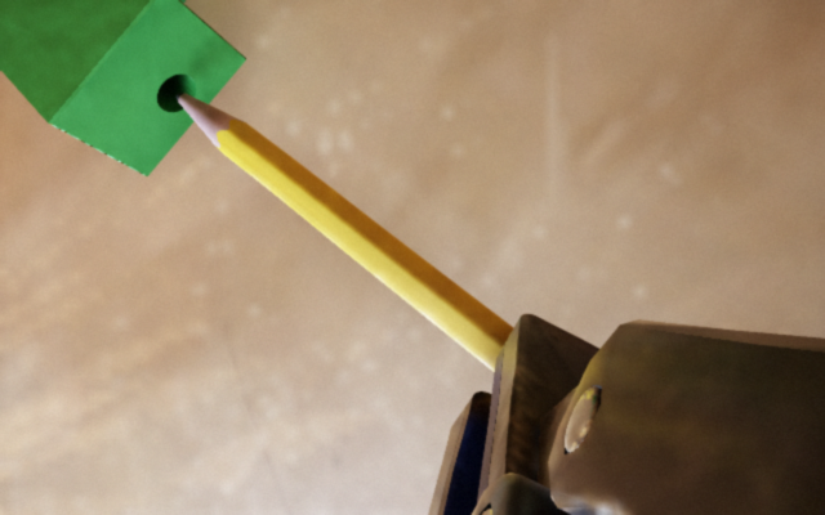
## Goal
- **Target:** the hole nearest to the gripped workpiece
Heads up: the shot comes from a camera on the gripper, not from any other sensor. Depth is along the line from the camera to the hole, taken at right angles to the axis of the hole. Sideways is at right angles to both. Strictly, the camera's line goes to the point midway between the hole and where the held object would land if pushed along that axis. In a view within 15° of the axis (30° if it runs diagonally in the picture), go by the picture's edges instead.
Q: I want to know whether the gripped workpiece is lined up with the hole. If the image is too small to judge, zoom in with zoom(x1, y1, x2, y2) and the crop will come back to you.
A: zoom(90, 0, 290, 200)
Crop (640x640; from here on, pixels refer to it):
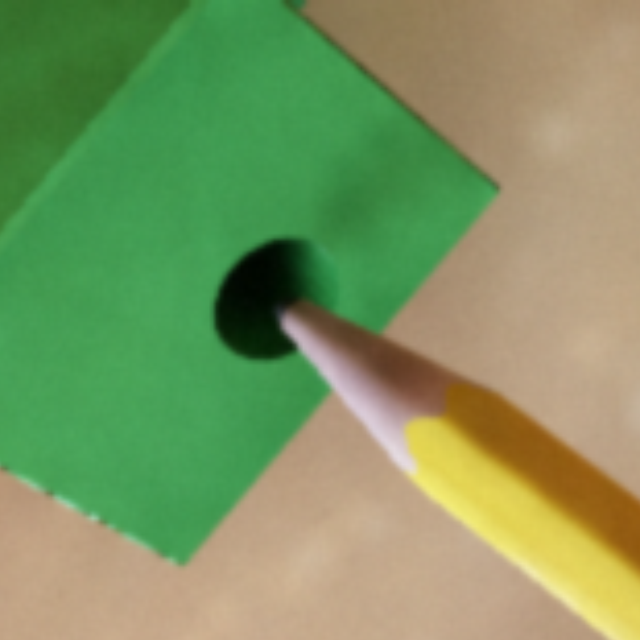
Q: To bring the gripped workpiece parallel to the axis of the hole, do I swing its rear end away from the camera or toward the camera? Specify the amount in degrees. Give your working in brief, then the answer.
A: If it were straight, the gripped workpiece would be seen about 45° from end-on
It's seen about 46° from end-on
Its rear end leans 46 - 45 = 1° away from the camera, so its leading end points toward the camera
So: Toward, 1°
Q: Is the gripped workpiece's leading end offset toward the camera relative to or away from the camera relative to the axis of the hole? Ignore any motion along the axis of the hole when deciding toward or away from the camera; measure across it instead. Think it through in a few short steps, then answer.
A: Leading end at (284, 304), hole at (278, 299)
Gap along the axis ≈ 2.7 mm
Pushed straight in, it lands at (259, 281)
Its miss has a component of 26.2 px toward the camera
Scale that way ≈ 12.69 px/mm
Offset = 26.2 / 12.69 = 2.1 mm
So: Toward
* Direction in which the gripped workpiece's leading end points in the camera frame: [-0.71, -0.55, 0.44]
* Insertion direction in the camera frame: [-0.66, -0.60, 0.45]
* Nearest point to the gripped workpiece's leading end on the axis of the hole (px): (302, 323)
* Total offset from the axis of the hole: 2.1 mm
